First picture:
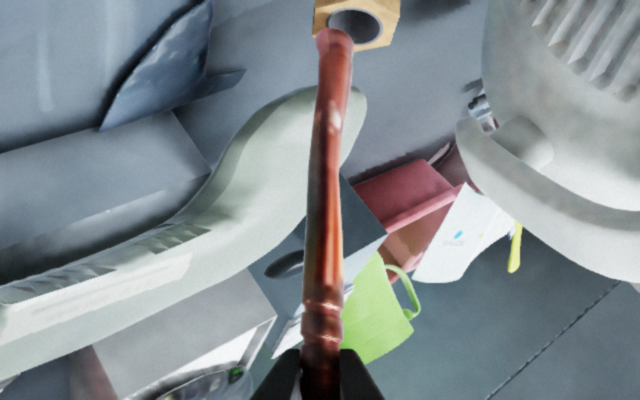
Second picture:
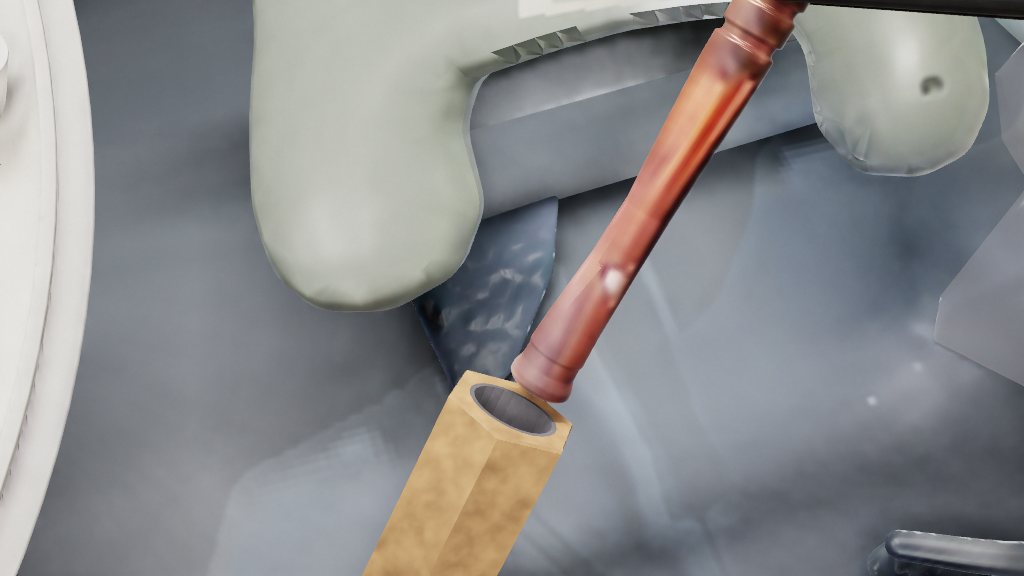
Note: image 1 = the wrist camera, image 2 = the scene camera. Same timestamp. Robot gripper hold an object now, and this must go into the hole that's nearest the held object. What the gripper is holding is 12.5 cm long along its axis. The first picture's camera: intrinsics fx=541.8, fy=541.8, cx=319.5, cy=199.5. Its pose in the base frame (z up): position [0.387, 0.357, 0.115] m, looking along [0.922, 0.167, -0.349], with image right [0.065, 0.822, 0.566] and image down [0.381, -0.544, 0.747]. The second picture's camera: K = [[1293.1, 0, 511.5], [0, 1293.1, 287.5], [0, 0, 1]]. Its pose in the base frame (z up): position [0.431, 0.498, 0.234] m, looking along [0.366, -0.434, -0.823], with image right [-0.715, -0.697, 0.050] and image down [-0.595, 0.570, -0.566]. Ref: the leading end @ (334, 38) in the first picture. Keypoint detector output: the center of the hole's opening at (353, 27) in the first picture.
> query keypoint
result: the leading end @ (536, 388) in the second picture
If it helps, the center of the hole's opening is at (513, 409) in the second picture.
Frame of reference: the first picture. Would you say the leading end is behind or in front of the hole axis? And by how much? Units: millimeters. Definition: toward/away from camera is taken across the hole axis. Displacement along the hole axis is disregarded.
0.2 mm behind
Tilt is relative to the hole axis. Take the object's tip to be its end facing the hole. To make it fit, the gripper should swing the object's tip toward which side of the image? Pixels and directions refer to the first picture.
Right
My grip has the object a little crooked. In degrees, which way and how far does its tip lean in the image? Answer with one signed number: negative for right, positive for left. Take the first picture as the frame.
1.7°
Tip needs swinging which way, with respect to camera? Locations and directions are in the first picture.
Toward the camera.
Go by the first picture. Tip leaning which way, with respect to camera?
Away from the camera.
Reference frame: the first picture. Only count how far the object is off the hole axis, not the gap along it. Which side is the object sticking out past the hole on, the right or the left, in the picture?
left
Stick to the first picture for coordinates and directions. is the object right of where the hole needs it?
no
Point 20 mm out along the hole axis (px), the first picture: (349, 96)
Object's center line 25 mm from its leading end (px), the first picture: (330, 123)
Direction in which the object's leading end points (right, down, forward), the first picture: [0.05, -0.93, 0.37]
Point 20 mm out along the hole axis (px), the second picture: (562, 312)
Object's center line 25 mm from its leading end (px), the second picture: (604, 274)
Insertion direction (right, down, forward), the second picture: [-0.41, 0.85, 0.33]
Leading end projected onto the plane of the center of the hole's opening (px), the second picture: (527, 405)
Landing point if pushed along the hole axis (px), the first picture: (335, 26)
